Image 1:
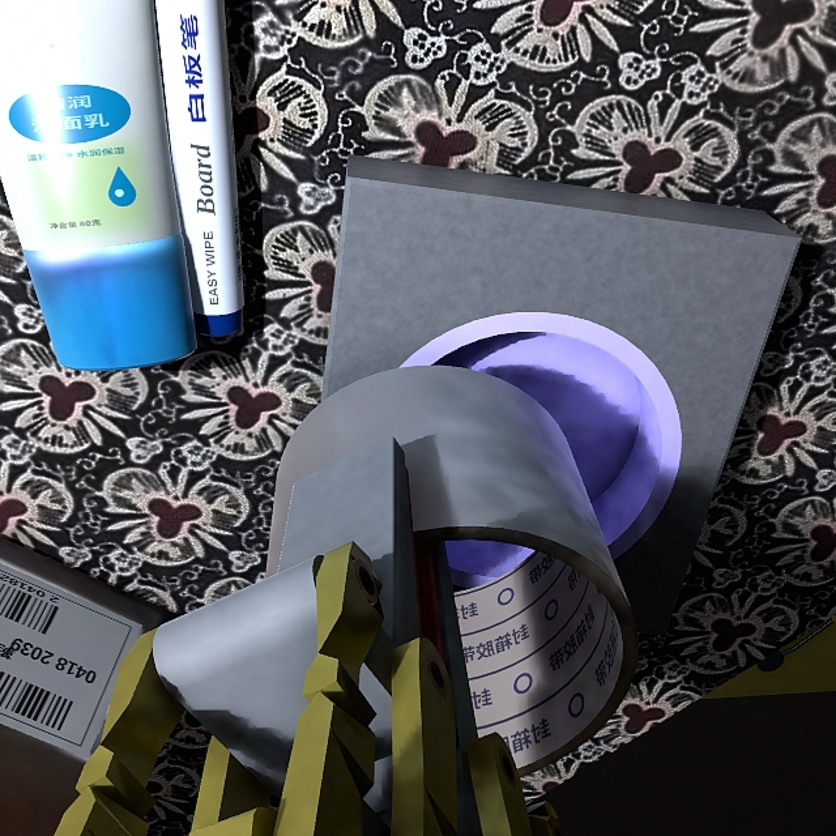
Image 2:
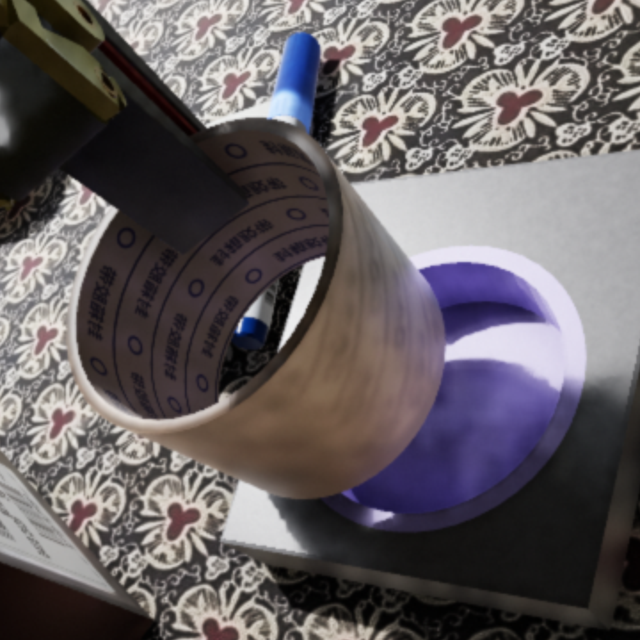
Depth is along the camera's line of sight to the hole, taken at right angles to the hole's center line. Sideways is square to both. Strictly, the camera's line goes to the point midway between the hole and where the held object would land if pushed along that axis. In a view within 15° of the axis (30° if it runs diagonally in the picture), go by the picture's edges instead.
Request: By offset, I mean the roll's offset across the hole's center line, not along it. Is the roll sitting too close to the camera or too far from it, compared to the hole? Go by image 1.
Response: Too close

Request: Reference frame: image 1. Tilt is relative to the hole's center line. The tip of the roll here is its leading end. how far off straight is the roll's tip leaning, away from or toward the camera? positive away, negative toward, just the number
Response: -5°

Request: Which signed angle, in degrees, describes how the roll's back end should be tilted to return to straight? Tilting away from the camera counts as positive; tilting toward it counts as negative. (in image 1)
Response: -5°

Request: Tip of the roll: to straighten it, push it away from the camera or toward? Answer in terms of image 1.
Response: Away

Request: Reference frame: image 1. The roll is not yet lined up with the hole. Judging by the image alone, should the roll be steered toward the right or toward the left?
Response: Toward the right

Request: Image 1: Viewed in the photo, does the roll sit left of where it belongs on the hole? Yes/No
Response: Yes
